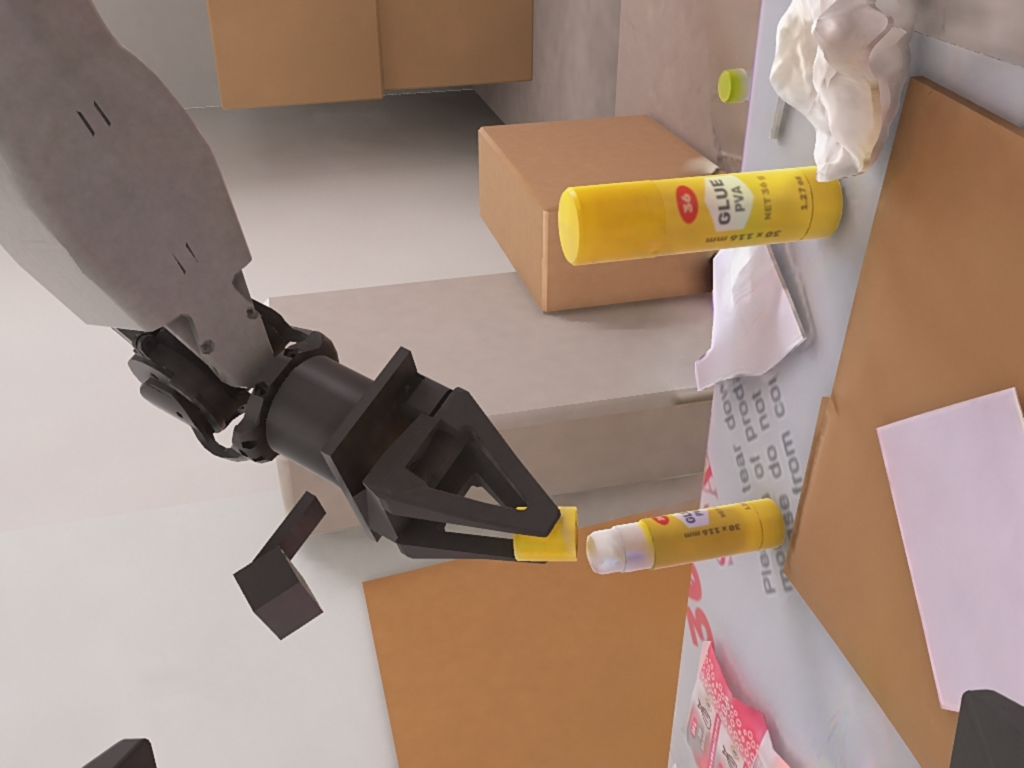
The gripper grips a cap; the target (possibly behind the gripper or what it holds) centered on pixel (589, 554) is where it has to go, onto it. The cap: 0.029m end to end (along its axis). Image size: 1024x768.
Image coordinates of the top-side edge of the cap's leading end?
(576, 506)

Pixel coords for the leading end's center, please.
(576, 533)

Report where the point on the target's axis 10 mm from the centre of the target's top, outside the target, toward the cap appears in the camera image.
(569, 558)

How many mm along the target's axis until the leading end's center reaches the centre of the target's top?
5.1 mm

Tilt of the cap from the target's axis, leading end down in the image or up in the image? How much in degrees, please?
10° down

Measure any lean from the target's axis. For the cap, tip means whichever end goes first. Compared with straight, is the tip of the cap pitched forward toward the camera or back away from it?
The tip is pitched forward toward the camera.

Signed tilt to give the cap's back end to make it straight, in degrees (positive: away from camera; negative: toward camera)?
-18°

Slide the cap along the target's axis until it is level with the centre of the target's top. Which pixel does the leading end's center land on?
(586, 532)

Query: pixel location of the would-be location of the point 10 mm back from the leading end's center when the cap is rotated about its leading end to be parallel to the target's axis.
(556, 537)

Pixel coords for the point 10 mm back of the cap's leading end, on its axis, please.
(555, 533)

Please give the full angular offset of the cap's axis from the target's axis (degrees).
20
